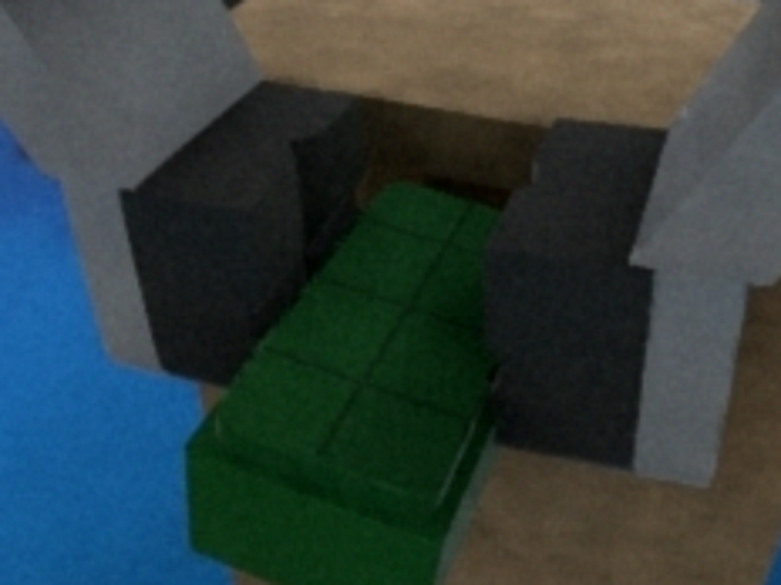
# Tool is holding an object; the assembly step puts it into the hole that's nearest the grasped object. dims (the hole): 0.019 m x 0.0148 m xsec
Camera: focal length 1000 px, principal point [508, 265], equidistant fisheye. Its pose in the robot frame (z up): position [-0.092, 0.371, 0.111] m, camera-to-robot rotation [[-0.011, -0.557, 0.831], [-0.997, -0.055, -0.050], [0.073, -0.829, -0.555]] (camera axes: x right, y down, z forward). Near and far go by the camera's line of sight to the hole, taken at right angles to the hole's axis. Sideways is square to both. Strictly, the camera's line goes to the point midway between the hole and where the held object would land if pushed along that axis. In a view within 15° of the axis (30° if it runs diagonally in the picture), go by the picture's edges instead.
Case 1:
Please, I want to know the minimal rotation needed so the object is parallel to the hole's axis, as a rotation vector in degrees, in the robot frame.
[0, 0, 1]

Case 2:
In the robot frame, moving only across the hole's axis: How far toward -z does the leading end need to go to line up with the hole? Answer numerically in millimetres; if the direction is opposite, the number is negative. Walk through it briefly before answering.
Move to the right ≈ -0.4 mm, along [-0.24, -0.90, -0.36]
Move away from the viewer ≈ 3.1 mm, along [0.09, 0.35, -0.93]
z: -0.4 × -0.36 + 3.1 × -0.93 = -2.7 mm
Answer: 2.7

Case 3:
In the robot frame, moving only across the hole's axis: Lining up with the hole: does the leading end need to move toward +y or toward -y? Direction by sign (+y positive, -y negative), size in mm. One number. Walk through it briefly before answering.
Move to the right ≈ -0.4 mm, along [-0.24, -0.90, -0.36]
Move away from the viewer ≈ 3.1 mm, along [0.09, 0.35, -0.93]
y: -0.4 × -0.9 + 3.1 × 0.35 = 1.4 mm
Answer: 1.4

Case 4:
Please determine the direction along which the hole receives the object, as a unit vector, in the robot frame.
[0.97, -0.26, 0.00]

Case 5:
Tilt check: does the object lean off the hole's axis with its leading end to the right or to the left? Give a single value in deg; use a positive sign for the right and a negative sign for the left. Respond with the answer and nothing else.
1

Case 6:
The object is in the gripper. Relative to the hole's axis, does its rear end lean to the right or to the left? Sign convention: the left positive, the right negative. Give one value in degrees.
1

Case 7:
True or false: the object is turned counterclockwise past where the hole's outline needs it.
False

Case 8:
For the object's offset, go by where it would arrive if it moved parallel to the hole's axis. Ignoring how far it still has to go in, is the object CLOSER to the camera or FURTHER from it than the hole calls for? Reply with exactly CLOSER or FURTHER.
CLOSER

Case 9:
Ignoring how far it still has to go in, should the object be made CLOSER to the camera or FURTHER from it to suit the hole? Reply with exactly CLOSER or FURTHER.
FURTHER

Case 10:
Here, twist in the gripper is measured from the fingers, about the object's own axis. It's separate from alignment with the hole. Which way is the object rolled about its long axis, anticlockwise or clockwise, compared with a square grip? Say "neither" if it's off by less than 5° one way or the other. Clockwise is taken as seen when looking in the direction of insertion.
Clockwise

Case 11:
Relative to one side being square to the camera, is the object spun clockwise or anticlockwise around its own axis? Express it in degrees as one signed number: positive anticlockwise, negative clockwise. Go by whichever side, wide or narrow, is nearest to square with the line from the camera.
15

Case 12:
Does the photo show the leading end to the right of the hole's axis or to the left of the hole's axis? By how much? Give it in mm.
0.4 mm right

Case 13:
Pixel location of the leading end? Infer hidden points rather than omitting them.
[467, 253]

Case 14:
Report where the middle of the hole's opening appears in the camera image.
[459, 256]

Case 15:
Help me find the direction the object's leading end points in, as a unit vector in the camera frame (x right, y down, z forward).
[0.26, -0.52, 0.81]

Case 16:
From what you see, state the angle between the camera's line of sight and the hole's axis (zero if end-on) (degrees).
36

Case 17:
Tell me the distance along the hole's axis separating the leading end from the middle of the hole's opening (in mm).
3.2

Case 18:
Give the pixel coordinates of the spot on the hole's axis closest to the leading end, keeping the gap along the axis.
[447, 277]
